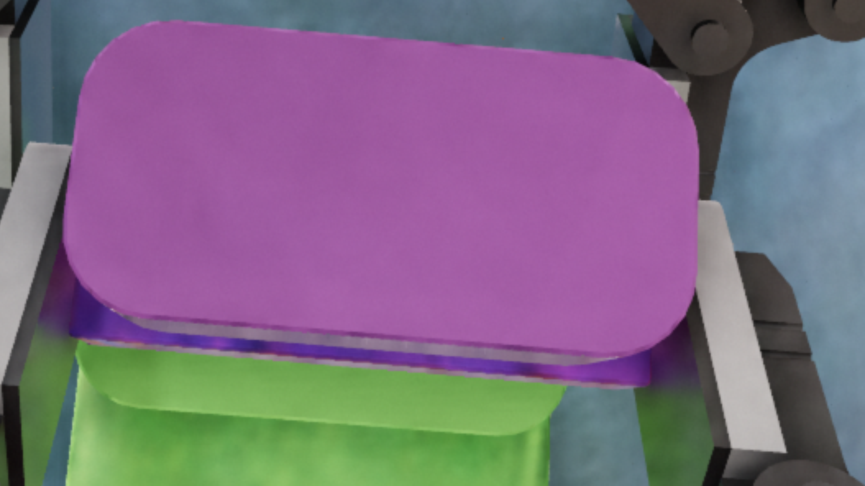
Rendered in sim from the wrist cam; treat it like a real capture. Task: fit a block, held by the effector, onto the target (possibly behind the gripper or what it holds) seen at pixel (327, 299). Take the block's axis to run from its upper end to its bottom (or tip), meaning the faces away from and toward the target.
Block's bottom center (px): (362, 234)
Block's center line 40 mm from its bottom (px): (380, 188)
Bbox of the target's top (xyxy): [78, 171, 576, 437]
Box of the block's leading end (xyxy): [86, 85, 625, 390]
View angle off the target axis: 4.2°
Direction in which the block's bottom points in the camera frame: [-0.02, 0.27, 0.96]
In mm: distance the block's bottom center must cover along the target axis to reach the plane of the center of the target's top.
Can't tell exactly when looking along the axis: about 0 to 16 mm. A look from the side would settle it.
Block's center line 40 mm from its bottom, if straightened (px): (382, 188)
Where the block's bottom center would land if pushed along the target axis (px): (362, 235)
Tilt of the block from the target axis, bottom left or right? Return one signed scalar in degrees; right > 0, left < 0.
0.3
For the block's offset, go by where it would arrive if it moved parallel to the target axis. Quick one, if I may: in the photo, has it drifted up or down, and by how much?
Up, 7.8 mm
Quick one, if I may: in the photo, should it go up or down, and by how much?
Down, 7.8 mm
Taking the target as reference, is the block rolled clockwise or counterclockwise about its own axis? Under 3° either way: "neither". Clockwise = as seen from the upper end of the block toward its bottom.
neither
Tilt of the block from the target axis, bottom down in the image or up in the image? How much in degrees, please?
Down, 0.1°
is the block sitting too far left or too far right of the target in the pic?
too far right
